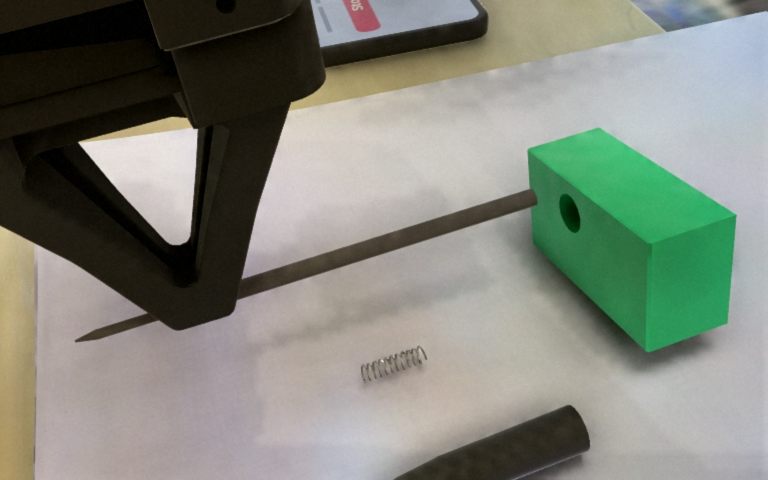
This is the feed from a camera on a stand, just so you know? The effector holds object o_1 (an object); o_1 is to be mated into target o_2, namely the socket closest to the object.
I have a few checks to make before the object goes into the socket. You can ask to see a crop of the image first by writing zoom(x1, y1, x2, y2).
zoom(380, 100, 580, 300)
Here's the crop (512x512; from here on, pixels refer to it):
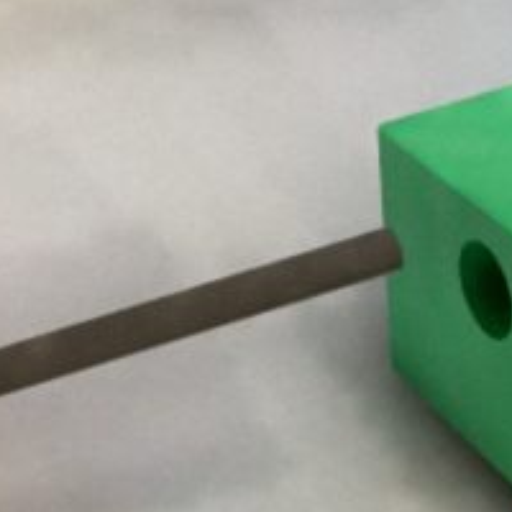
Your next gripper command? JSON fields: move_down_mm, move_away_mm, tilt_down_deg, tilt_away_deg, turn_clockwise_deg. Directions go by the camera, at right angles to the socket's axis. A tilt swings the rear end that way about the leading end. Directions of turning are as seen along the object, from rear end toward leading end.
{"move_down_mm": 6.5, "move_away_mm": 3.8, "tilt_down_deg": 0, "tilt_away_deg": -6, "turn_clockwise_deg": 0}
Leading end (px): x=393, y=248
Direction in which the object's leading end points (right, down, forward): [0.95, -0.30, 0.12]
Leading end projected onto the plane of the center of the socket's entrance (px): x=481, y=220
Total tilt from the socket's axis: 5.7 deg
